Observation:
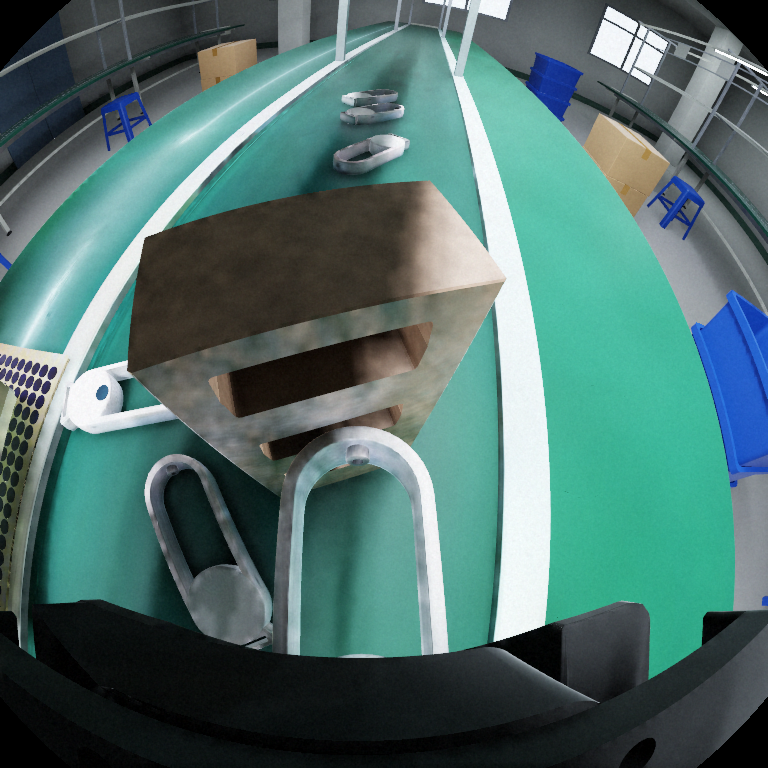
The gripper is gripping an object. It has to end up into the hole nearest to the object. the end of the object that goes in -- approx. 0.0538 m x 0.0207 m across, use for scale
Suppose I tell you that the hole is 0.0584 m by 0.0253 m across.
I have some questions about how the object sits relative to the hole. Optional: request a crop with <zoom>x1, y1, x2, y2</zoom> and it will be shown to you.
<zoom>140, 290, 560, 710</zoom>
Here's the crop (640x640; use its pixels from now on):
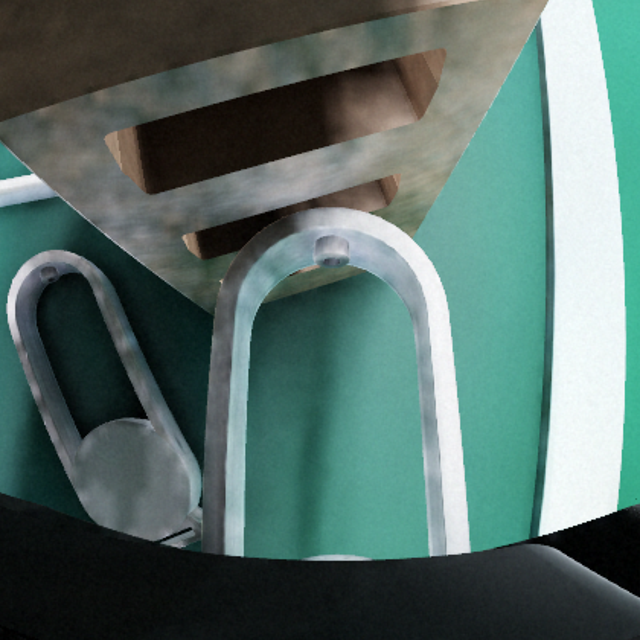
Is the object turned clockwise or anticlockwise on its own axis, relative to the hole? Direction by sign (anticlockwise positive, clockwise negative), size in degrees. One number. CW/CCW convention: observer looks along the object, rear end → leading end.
0.1
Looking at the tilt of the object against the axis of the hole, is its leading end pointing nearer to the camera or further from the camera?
further
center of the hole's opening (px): x=295, y=220
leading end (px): x=331, y=222
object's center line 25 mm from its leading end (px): x=331, y=313
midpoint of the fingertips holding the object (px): x=336, y=589
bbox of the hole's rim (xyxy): [177, 171, 405, 261]
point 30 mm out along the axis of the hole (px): x=331, y=329
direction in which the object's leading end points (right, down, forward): [-0.04, -0.79, 0.62]
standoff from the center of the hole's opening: 3.7 mm
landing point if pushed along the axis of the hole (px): x=327, y=209
